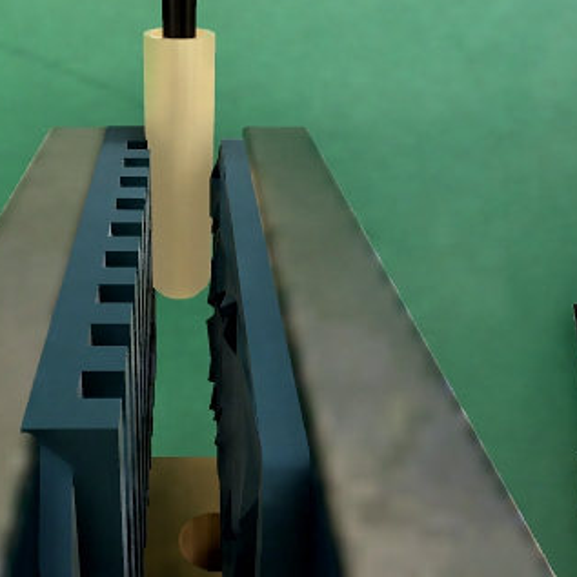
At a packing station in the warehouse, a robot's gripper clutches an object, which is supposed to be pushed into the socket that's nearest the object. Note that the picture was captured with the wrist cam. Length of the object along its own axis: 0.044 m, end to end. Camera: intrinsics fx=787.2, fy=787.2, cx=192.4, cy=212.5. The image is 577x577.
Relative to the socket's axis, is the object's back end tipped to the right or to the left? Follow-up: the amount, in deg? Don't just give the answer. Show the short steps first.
Leading end at x=179, y=289
20 mm back along its center line: x=179, y=71
If it were straight, that would be at x=182, y=68
The difference has a component of 2.8 px to the left
At about 12.15 px/mm, that's 2.8 / 12.15 = 0.2 mm
Its back end leans asin(0.2 / 20) = 1° that way, so its leading end points to the right
Final answer: 1 degree left
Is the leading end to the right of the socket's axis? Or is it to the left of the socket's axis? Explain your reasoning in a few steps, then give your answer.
Leading end at x=179, y=289, socket at x=218, y=540
Gap along the axis ≈ 20.3 mm
Pushed straight in, it lands at x=177, y=475
Its miss has a component of 43.1 px to the left
Scale that way ≈ 10.62 px/mm
Offset = 43.1 / 10.62 = 4.1 mm
Final answer: Left
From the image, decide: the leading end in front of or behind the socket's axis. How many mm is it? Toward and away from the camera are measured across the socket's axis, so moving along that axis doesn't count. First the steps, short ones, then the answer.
Leading end at x=179, y=289, socket at x=218, y=540
Gap along the axis ≈ 20.3 mm
Pushed straight in, it lands at x=177, y=475
Its miss has a component of 64.1 px away from the viewer
Scale that way ≈ 7.19 px/mm
Offset = 64.1 / 7.19 = 8.9 mm
Final answer: 8.9 mm behind
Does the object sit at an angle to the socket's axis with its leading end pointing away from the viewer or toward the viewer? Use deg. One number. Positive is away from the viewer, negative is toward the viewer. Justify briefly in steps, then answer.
If it were straight, the object would be seen about 65° from end-on
It's seen about 62° from end-on
Its back end leans 65 - 62 = 3° toward the viewer, so its leading end points away from the viewer
Final answer: +3
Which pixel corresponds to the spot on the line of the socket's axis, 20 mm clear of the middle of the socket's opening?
x=225, y=339
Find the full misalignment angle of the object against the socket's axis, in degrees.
3
